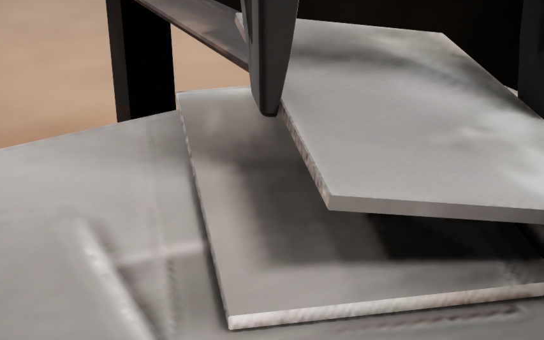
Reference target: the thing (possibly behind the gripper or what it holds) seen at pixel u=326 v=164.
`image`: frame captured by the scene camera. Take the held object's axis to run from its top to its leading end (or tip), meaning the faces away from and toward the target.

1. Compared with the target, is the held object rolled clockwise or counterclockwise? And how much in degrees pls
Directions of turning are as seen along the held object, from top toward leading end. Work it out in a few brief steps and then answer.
Across its leading end, its midline runs from (269, 93) to (523, 114)
Matched to the target, that would run from (269, 93) to (523, 114)
So it's rolled about 0°
=> 0°
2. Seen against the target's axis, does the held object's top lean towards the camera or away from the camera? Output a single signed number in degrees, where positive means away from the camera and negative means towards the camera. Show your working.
If it were straight, the held object would be seen about 69° from end-on
It's seen about 72° from end-on
Its top leans 72 - 69 = 3° away from the camera, so its leading end points towards the camera
=> 3
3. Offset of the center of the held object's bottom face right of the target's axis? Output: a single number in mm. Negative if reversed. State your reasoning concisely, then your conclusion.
Leading end at (399, 104), target at (326, 164)
Gap along the axis ≈ 13.1 mm
Pushed straight on, it lands at (397, 156)
Its miss has a component of 71.3 px right
Scale that way ≈ 4.37 px/mm
Offset = 71.3 / 4.37 = 16.3 mm
=> 16.3
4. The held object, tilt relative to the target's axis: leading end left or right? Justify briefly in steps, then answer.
Leading end at (399, 104)
10 mm back along its center line: (408, 62)
If it were straight, that would be at (400, 62)
The difference has a component of 7.9 px right
At about 4.56 px/mm, that's 7.9 / 4.56 = 1.7 mm
Its top leans asin(1.7 / 10) = 10° that way, so its leading end points left
=> left
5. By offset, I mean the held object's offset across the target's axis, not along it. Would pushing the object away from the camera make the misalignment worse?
Yes
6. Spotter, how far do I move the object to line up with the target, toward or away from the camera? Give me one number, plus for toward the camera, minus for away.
+5.1 mm
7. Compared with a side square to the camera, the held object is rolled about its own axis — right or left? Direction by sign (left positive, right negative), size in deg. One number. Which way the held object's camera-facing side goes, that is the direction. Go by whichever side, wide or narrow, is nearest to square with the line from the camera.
-21
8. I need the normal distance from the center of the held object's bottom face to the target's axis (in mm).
17.1 mm
